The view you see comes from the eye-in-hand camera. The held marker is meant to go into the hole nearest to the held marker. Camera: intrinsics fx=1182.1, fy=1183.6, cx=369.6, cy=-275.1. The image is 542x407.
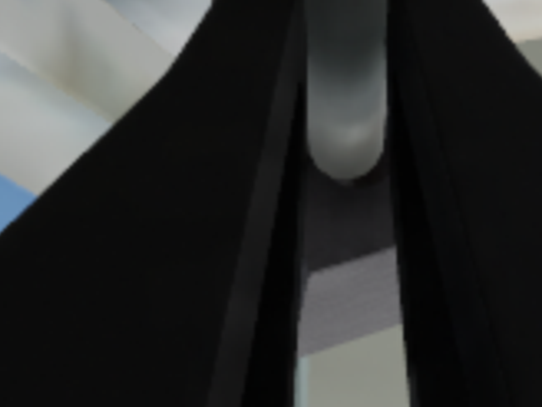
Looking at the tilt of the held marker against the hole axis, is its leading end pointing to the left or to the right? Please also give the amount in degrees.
Right, 5°
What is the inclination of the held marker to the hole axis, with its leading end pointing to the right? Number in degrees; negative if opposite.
5
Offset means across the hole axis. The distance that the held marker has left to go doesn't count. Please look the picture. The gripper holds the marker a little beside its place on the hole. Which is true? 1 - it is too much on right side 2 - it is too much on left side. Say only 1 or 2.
2
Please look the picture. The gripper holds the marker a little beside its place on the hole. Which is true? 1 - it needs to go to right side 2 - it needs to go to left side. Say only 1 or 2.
1
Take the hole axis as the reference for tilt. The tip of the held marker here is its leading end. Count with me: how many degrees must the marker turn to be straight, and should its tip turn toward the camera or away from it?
2 degrees, toward the camera.
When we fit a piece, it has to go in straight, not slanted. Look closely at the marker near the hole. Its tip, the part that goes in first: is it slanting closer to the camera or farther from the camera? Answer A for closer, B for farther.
B
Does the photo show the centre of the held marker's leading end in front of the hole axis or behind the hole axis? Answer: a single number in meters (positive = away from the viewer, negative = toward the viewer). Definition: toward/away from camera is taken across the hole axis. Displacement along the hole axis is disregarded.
-0.0005
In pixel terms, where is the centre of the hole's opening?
(357, 145)
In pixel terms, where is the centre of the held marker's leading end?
(345, 144)
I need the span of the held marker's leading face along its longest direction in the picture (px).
75 px
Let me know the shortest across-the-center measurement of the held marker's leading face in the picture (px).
73 px
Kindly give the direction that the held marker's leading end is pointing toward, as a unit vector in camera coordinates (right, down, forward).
[-0.01, 0.64, 0.77]
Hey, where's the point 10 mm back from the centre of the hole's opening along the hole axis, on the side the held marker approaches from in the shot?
(366, 113)
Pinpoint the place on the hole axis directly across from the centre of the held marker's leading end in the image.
(358, 143)
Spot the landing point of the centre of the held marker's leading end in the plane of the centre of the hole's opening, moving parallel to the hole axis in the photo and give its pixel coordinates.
(345, 146)
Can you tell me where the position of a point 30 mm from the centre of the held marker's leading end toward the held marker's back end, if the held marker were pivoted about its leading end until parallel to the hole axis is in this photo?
(371, 36)
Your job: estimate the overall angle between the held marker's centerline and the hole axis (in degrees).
5°
